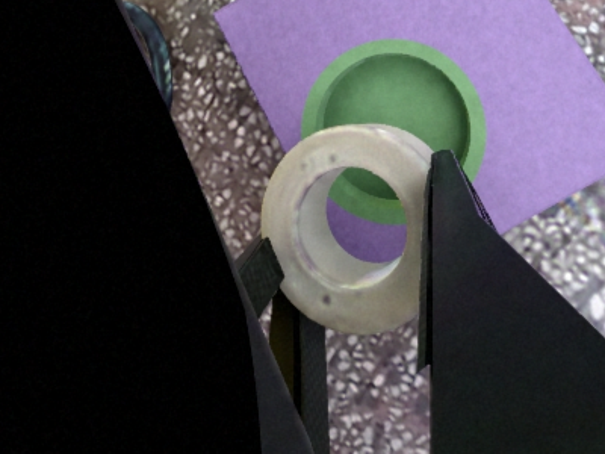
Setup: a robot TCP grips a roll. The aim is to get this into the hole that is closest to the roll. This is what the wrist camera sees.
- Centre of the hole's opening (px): (391, 129)
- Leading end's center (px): (372, 210)
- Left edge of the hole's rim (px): (315, 128)
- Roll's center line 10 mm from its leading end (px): (360, 218)
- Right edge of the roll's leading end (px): (460, 216)
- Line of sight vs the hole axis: 7°

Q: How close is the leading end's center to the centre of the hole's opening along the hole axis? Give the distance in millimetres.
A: Hard to tell from nearly end-on: probably 11 to 27 mm. A side view would help.
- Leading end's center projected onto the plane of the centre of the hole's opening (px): (380, 192)

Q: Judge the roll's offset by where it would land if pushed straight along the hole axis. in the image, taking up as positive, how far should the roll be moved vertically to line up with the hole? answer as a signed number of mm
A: +17.6 mm

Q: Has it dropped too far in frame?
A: Yes

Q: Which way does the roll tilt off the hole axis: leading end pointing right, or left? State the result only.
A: Right

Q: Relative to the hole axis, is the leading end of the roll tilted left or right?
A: Right

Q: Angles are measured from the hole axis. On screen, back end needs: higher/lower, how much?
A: Lower, 4°

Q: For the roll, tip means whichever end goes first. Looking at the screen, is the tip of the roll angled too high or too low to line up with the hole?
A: Too low

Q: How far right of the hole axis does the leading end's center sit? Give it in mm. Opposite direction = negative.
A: -3.2
